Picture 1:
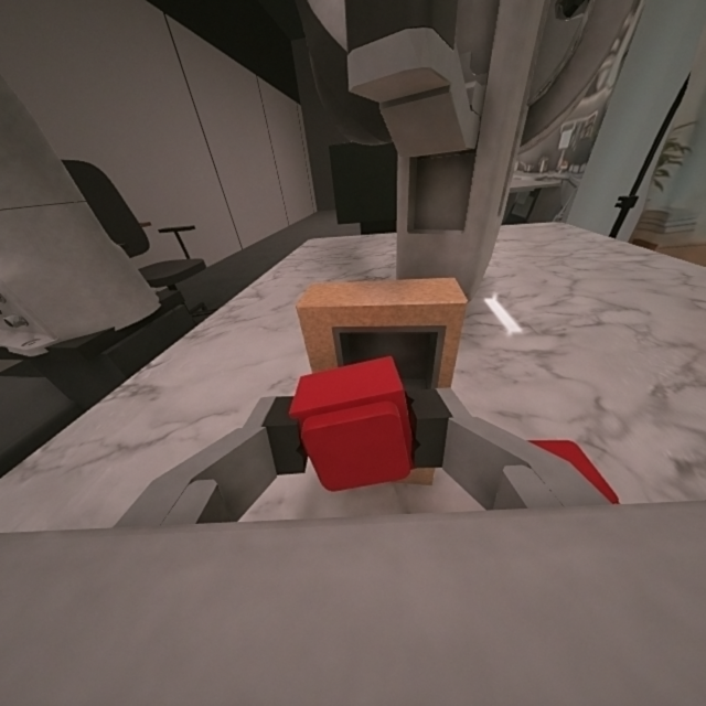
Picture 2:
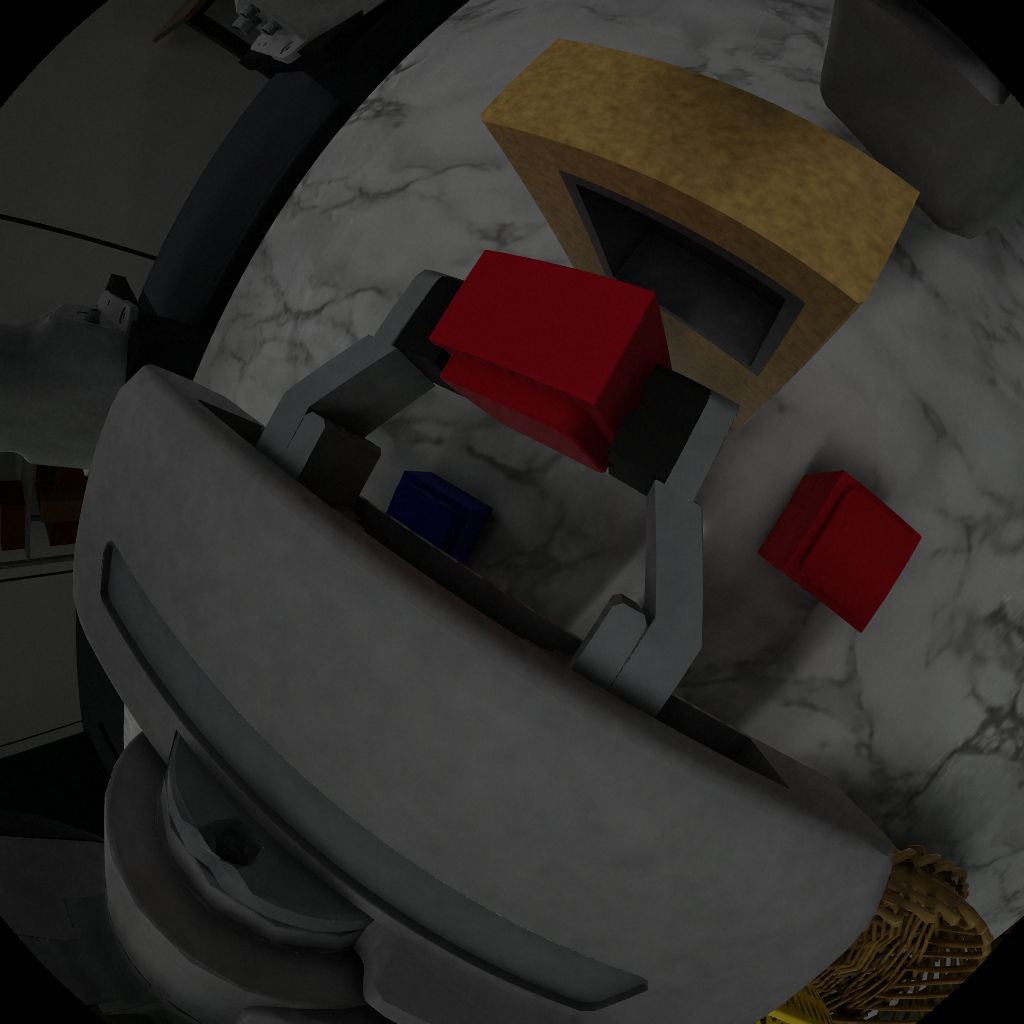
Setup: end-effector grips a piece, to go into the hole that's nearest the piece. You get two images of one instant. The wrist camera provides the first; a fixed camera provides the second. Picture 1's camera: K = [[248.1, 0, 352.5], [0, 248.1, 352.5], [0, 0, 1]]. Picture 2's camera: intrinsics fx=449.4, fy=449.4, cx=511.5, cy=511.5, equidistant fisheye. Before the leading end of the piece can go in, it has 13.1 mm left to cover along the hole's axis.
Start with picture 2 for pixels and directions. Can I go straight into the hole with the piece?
Not yet. Swing the piece's tail end 6.7° left and 11.5° away from the camera, pivoting on its leading end. Twist it 8.7° clockwise, as seen from its tail end. Shift the piece 9.1 mm right and 8.1 mm toward the camera. Then guide it straight in.

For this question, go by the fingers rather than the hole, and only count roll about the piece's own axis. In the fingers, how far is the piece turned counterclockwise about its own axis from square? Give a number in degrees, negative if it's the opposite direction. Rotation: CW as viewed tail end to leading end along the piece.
10.6

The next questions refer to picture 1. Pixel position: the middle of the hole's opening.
[387, 370]

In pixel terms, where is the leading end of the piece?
[355, 402]

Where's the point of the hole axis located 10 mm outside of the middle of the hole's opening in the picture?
[386, 388]

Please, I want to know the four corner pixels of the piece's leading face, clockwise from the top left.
[299, 375], [391, 355], [404, 426], [325, 441]

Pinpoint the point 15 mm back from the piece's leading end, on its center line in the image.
[357, 433]

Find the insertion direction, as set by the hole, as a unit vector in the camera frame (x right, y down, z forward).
[0.13, -0.59, 0.80]

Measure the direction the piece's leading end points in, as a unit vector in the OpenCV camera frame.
[-0.03, -0.45, 0.89]

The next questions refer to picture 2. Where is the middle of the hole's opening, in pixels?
[679, 282]

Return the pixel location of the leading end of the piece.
[588, 316]

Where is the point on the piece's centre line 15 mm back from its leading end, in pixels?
[550, 384]

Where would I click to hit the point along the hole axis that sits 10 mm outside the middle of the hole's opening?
[647, 326]

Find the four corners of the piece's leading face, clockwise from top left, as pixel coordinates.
[484, 248], [656, 291], [675, 382], [547, 333]

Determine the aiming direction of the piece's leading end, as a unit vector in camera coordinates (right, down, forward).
[0.48, -0.87, -0.07]

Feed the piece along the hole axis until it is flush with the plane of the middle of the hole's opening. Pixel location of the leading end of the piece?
[628, 263]

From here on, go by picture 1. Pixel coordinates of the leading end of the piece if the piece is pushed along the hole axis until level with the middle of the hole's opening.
[359, 378]

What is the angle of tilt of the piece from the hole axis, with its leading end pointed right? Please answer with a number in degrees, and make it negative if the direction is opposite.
-8.9

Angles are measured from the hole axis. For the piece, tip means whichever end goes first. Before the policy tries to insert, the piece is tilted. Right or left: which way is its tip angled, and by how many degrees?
Left, 8.9 degrees
